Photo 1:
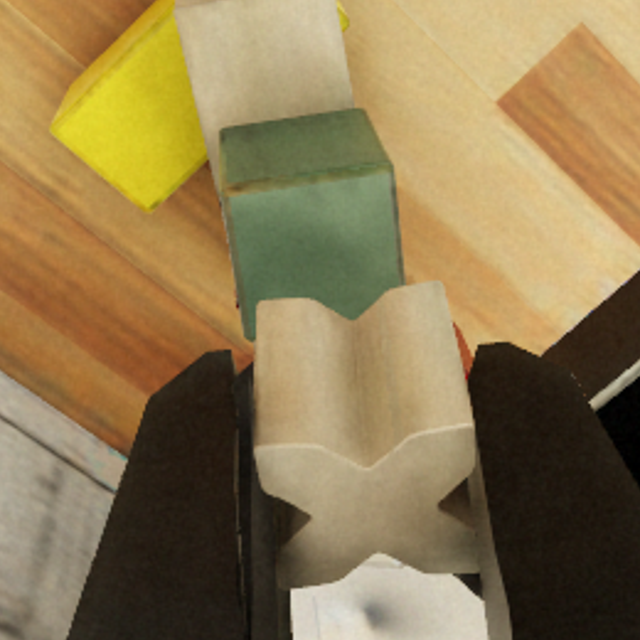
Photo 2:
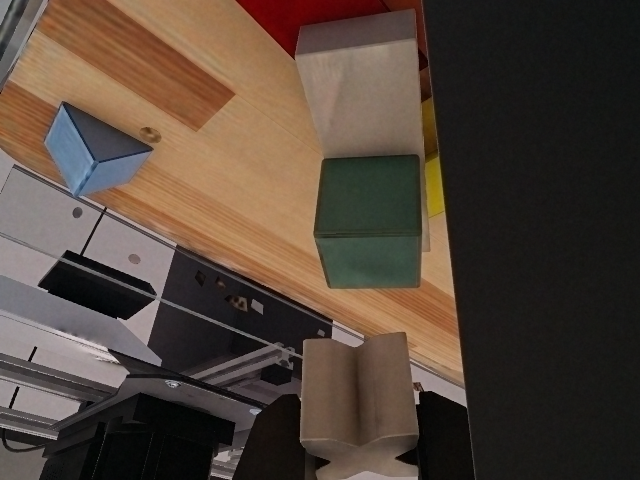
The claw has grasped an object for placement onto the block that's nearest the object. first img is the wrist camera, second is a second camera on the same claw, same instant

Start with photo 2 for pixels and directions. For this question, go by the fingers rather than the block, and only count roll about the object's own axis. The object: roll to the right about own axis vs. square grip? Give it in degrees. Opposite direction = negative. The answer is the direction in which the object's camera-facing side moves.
0
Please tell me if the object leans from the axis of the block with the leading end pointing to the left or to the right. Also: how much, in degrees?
5 deg left
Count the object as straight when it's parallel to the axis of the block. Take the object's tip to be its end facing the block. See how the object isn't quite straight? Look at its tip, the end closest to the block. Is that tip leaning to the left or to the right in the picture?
Left
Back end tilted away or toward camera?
toward
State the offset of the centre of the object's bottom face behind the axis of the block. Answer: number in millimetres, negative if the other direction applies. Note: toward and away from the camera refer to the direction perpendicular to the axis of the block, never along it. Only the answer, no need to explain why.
0
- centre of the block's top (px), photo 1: [318, 257]
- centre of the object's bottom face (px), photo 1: [357, 359]
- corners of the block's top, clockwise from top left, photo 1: [218, 189], [395, 162], [410, 321], [244, 346]
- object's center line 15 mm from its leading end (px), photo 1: [365, 447]
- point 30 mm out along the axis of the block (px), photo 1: [342, 365]
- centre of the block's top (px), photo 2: [370, 264]
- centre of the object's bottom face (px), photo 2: [358, 361]
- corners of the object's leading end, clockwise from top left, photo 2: [302, 338], [406, 330], [408, 382], [318, 387]
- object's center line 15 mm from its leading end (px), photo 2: [361, 418]
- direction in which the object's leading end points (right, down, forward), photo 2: [0.01, -0.72, 0.69]
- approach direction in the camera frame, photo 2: [0.08, -0.82, 0.57]
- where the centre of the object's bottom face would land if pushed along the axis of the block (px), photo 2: [362, 264]
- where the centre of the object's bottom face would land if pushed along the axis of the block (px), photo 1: [331, 256]
